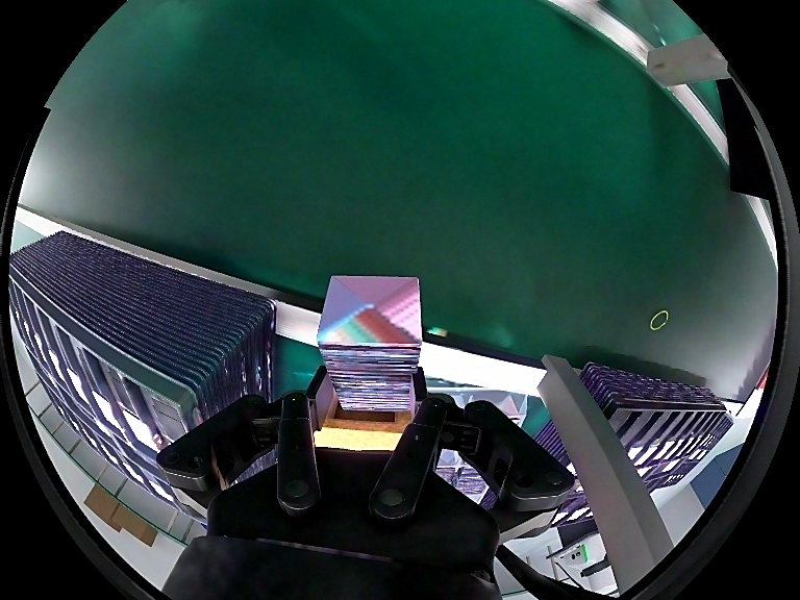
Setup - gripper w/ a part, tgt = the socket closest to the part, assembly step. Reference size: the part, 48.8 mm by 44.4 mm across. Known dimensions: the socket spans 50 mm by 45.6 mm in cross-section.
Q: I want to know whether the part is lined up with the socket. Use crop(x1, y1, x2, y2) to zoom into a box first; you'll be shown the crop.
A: crop(280, 250, 500, 470)
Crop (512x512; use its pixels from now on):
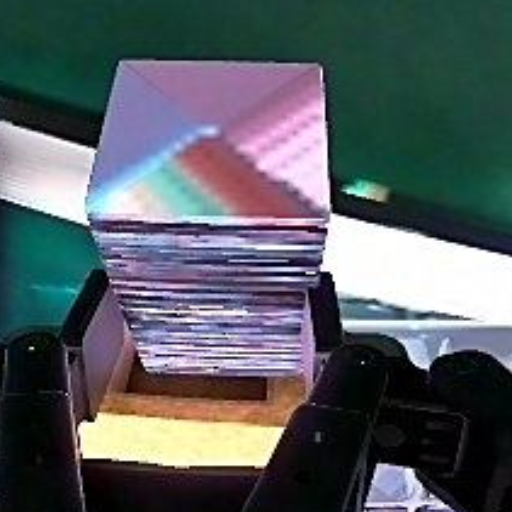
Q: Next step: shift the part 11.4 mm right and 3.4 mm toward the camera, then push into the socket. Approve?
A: No. That move goes the wrong way. Swing the part's back end 2° right and 23° away from the camera, pivoting on its leading end. Shift the part 11.4 mm left and 3.4 mm toward the camera. Then push it straight in.
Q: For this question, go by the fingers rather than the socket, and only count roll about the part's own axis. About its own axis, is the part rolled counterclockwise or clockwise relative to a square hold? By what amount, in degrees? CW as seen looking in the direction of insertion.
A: 0°
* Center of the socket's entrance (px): [192, 346]
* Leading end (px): [225, 311]
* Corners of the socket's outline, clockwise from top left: [131, 298], [269, 305], [267, 401], [104, 391]
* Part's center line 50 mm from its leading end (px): [219, 228]
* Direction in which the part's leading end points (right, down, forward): [-0.03, 0.68, 0.73]
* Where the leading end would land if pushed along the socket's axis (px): [226, 338]
